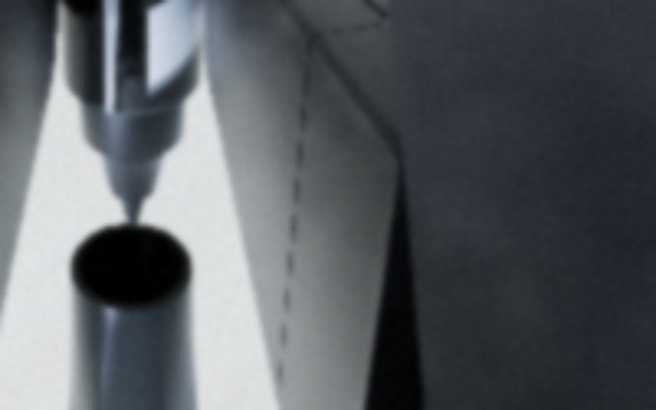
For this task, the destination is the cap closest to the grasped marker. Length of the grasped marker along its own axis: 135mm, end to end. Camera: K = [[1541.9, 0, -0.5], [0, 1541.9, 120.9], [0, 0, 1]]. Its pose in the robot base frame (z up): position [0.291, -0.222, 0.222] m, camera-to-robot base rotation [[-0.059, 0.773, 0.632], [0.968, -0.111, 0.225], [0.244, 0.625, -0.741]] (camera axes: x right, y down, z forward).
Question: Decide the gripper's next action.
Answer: It's lined up and straight, so push it straight in.
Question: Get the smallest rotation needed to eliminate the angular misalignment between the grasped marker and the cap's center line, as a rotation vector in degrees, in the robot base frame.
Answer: [0, -1, 0]
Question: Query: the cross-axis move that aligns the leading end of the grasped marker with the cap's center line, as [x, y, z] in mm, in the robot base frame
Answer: [0.0, 0.2, -1.6]
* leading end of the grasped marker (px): (132, 222)
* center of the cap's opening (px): (130, 265)
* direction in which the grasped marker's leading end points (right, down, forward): [0.06, 0.74, 0.67]
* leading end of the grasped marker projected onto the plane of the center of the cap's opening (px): (133, 275)
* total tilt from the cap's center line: 1°
